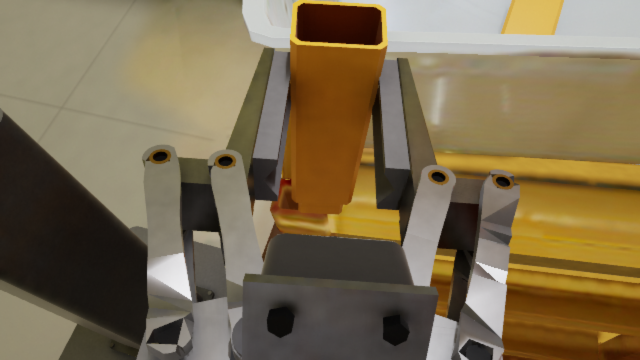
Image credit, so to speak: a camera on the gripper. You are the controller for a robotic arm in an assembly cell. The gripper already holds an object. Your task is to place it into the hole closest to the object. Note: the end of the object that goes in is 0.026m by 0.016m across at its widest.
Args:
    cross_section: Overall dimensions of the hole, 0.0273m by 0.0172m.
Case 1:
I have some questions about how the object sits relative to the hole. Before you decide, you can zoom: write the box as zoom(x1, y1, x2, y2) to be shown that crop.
zoom(230, 80, 400, 250)
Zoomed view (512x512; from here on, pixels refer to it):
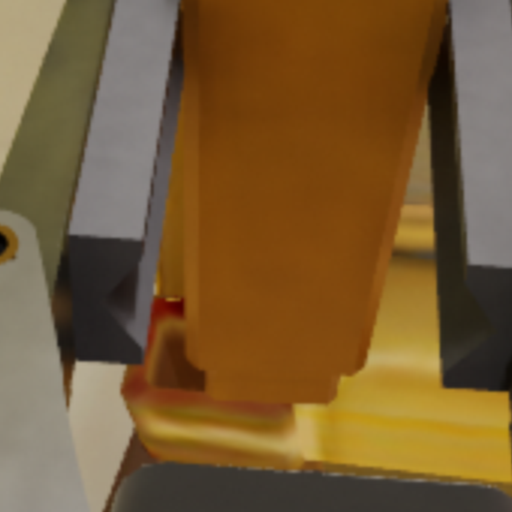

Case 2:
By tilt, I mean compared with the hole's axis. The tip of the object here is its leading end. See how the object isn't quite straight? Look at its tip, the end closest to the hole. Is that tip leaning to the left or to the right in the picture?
Left

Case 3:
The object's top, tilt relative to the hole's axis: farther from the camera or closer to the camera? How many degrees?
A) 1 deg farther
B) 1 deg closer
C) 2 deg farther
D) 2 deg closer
D

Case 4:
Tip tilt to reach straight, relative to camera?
2° toward the camera.

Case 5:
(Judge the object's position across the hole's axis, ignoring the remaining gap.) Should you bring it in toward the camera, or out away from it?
Out away from it

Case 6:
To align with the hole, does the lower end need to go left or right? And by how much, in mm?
10.9 mm left

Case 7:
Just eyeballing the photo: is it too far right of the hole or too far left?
It's too far right.

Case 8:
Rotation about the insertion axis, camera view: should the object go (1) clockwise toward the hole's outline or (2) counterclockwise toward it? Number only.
1
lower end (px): (271, 366)
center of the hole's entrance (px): (214, 356)
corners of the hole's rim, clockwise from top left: (159, 313), (285, 326), (272, 400), (142, 386)
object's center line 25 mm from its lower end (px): (278, 307)
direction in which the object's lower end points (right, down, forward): [-0.05, 0.48, 0.87]
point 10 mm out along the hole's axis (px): (208, 333)
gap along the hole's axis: 4.9 mm
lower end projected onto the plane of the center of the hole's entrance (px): (274, 377)
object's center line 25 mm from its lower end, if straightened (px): (259, 306)
